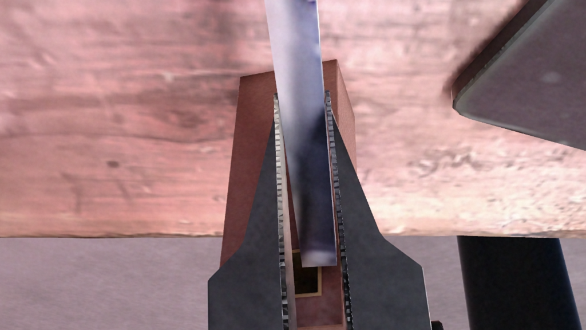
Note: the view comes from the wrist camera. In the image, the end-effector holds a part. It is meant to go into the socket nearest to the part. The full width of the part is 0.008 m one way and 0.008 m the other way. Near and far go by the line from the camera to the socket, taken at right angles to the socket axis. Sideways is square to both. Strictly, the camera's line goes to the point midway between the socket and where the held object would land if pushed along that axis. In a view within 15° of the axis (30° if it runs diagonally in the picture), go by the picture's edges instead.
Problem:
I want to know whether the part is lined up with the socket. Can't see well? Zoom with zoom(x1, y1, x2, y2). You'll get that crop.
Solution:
zoom(250, 140, 440, 330)
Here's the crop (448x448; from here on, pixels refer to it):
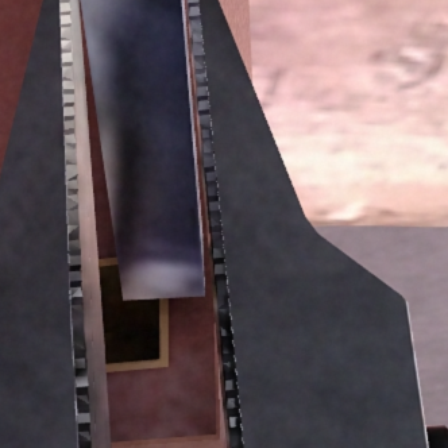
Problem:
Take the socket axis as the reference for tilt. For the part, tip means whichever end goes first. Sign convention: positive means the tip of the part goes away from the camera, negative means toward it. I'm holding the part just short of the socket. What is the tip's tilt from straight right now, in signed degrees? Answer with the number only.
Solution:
-6
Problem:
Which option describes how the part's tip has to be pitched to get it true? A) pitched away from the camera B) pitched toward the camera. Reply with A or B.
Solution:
A
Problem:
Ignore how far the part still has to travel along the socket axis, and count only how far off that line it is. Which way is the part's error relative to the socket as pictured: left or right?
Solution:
Right
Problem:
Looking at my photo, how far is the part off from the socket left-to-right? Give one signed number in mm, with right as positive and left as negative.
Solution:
+7.3 mm
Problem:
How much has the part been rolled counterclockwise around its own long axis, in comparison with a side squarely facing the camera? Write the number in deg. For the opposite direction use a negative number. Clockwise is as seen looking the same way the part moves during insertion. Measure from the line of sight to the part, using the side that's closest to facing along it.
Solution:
-4
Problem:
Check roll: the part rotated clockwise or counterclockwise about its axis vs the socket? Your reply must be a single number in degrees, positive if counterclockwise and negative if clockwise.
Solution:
+3
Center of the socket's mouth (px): [107, 313]
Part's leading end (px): [163, 266]
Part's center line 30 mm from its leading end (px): [138, 40]
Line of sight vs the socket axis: 30°
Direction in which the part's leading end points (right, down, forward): [0.10, 0.74, 0.67]
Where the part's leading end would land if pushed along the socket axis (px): [181, 300]
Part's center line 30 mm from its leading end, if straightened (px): [76, 102]
